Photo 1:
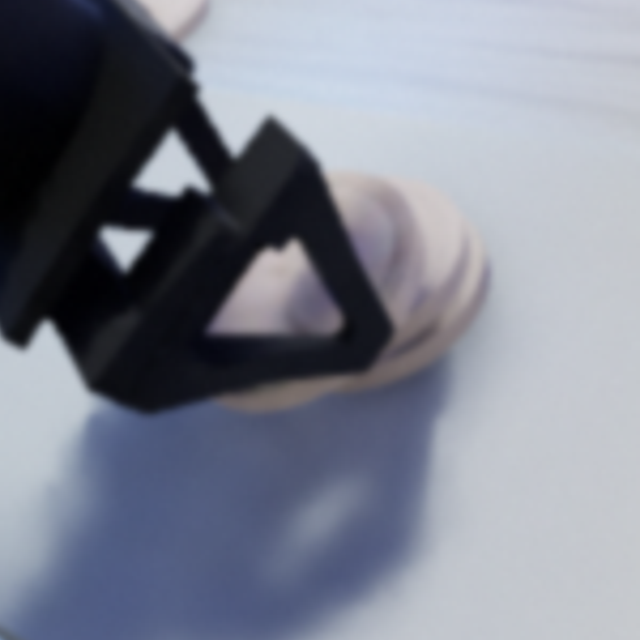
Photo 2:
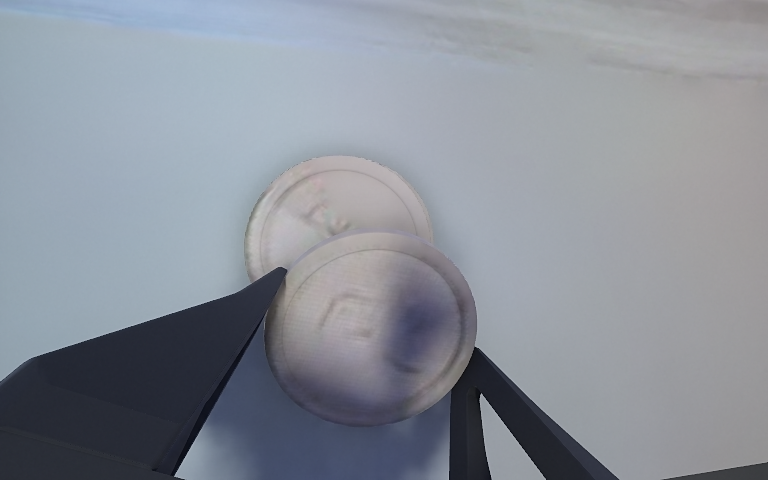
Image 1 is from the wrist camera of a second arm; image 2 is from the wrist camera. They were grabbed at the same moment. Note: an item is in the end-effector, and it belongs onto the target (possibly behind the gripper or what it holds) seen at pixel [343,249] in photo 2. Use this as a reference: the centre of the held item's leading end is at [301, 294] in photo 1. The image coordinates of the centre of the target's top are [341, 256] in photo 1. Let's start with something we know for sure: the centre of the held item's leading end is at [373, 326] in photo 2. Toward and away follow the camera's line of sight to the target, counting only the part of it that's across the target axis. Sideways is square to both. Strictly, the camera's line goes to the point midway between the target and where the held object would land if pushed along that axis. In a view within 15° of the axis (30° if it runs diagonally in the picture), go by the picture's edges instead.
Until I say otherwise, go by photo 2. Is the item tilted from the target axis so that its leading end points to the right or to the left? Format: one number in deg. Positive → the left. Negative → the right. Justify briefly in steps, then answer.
Leading end at [373, 326]
10 mm back along its center line: [375, 339]
If it were straight, that would be at [377, 335]
The difference has a component of 1.8 px to the left
At about 2.73 px/mm, that's 1.8 / 2.73 = 0.7 mm
Its rear end leans asin(0.7 / 10) = 4° that way, so its leading end points to the right
=> -4
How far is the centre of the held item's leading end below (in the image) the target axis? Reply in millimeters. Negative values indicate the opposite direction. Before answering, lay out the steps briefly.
Leading end at [373, 326], target at [343, 249]
Gap along the axis ≈ 13.8 mm
Pushed straight on, it lands at [367, 315]
Its miss has a component of 67.3 px toward the bottom of the picture
Scale that way ≈ 2.31 px/mm
Offset = 67.3 / 2.31 = 29.1 mm
=> 29.1
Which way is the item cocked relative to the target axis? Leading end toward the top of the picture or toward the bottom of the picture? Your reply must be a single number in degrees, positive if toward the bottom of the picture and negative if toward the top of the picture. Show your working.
Leading end at [373, 326]
10 mm back along its center line: [375, 339]
If it were straight, that would be at [377, 335]
The difference has a component of 4.3 px toward the bottom of the picture
At about 2.7 px/mm, that's 4.3 / 2.7 = 1.6 mm
Its rear end leans asin(1.6 / 10) = 9° that way, so its leading end points toward the top of the picture
=> -9
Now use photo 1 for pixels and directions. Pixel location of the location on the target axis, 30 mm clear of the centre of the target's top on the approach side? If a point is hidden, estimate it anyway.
[311, 180]
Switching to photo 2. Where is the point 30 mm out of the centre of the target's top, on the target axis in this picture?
[349, 257]
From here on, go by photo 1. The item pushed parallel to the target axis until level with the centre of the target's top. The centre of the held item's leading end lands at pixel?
[316, 329]
